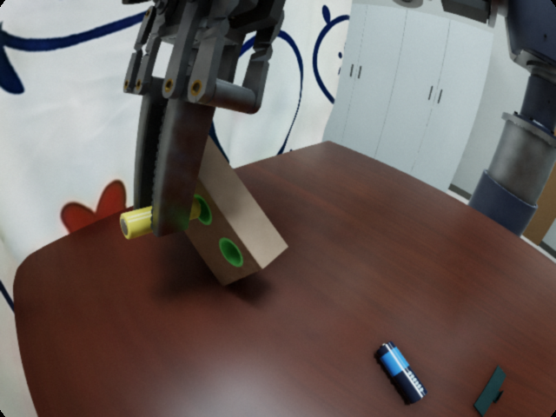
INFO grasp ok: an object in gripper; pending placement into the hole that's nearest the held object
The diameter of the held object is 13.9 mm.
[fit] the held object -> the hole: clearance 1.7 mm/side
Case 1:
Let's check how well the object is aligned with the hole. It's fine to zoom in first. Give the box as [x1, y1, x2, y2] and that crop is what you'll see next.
[120, 160, 230, 270]
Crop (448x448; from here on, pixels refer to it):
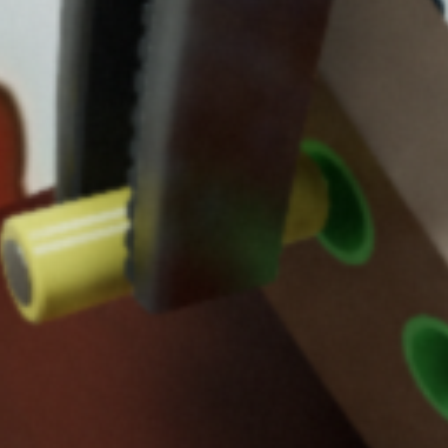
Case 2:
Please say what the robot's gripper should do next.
Tilt the object's tail end 9° down in the image and 9° farther from the camera, pivoting on its leading end. Shift the object 3.3 mm down in the image. Then push it straight in.
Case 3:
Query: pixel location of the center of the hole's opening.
(330, 203)
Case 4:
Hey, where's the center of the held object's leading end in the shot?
(310, 189)
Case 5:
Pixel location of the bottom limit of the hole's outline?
(355, 252)
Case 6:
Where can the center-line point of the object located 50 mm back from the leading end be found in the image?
(17, 272)
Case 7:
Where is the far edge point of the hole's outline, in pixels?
(308, 213)
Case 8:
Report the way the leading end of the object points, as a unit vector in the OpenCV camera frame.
[0.55, -0.22, 0.81]
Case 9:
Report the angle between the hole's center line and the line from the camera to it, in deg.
62°
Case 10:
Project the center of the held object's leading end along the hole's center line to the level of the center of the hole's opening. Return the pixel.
(318, 185)
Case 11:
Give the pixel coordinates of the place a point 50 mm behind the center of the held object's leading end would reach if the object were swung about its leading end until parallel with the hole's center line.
(30, 337)
